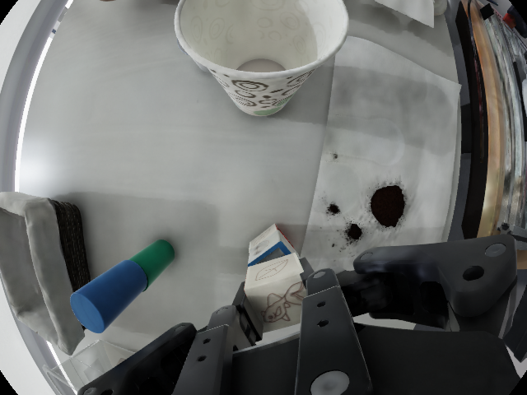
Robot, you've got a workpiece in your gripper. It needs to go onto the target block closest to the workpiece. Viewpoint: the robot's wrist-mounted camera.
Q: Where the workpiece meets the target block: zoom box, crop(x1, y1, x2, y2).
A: crop(220, 230, 330, 340)
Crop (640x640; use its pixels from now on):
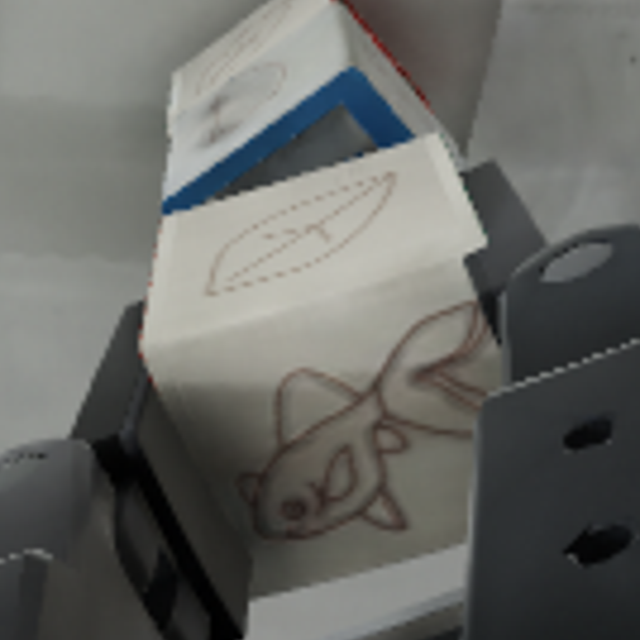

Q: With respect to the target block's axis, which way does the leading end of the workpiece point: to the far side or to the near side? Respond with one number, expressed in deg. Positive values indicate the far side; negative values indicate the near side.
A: 1

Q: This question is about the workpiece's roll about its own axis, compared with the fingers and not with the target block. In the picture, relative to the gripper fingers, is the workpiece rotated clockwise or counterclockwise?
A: It's rotated clockwise.

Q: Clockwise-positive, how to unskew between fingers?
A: -6°

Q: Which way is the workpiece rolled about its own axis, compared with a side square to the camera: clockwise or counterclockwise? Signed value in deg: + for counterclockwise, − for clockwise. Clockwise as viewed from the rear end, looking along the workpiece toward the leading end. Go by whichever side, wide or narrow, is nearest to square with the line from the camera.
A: 10

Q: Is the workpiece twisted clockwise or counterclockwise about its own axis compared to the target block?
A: clockwise

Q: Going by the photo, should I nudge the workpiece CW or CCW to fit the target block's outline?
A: Nudge it 20° CCW.

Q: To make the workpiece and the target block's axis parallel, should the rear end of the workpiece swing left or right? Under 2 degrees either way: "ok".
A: ok
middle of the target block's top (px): (328, 225)
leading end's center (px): (341, 294)
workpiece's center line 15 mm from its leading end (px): (350, 361)
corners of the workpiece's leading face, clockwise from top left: (161, 213), (438, 129), (508, 363), (250, 439)
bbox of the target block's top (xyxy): [154, 60, 499, 372]
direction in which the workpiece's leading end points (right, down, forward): [0.00, -0.08, 1.00]
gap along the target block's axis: 17.9 mm
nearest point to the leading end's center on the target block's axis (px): (340, 292)
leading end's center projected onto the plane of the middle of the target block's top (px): (329, 226)
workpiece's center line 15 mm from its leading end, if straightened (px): (352, 364)
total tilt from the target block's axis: 1 degree
